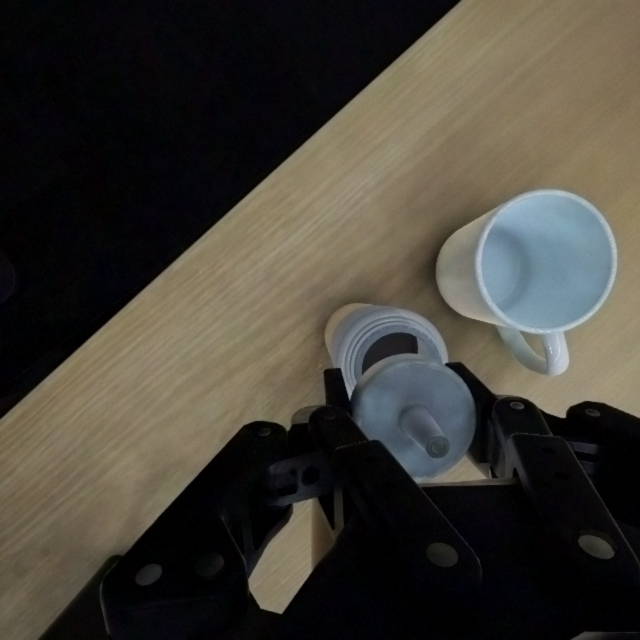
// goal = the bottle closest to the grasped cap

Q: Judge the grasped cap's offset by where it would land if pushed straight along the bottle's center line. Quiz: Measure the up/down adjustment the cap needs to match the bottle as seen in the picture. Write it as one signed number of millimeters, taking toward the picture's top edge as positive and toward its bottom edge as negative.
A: +9.8 mm

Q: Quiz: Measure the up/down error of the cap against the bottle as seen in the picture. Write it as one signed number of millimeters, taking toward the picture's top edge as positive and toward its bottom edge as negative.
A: -9.8 mm

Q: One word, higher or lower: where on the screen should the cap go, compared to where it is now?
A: higher

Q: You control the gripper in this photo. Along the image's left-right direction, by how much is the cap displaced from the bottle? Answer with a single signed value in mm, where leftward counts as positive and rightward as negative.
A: +2.6 mm

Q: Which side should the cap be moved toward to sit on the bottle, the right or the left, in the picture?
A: right
